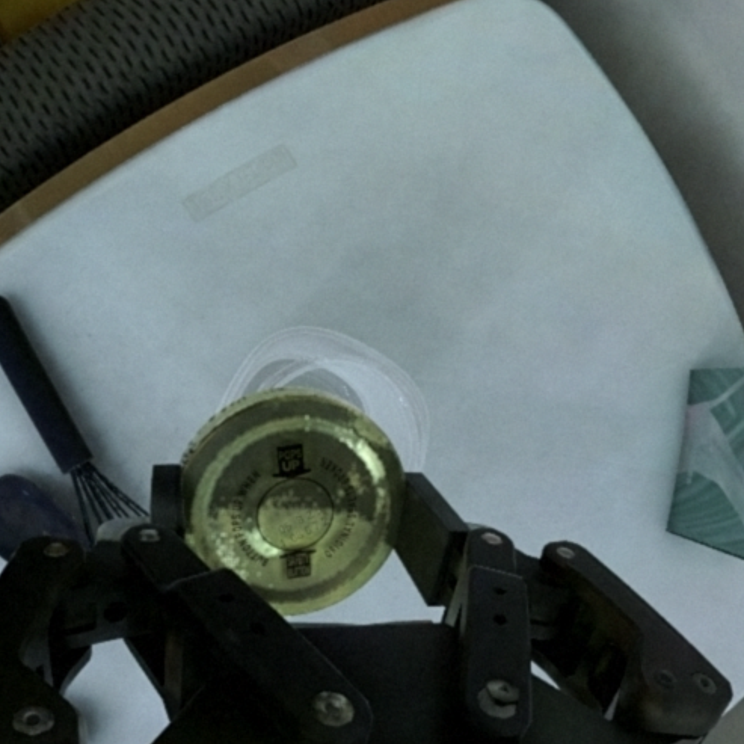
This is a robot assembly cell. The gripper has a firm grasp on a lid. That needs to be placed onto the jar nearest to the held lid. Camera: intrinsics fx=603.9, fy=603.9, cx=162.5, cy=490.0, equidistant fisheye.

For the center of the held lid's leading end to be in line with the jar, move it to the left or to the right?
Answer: right

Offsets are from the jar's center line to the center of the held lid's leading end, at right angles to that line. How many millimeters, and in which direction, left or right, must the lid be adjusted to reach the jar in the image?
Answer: 17.0 mm, right

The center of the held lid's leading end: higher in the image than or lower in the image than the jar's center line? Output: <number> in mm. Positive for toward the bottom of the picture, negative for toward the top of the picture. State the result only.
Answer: 12.9

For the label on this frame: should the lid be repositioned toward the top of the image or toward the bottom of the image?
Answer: Top

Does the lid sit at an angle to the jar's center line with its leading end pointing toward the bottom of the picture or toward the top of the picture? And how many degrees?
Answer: up, 13.3 deg

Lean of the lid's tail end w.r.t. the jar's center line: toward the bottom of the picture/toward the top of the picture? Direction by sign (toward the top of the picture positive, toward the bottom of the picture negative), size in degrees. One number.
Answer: -13.3
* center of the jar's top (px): [337, 450]
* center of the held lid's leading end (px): [286, 500]
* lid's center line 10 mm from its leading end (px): [294, 514]
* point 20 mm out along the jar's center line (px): [348, 456]
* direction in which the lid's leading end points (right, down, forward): [-0.01, -0.37, 0.93]
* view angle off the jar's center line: 10.0 deg
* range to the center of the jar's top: 19.2 cm
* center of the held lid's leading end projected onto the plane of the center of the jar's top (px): [282, 490]
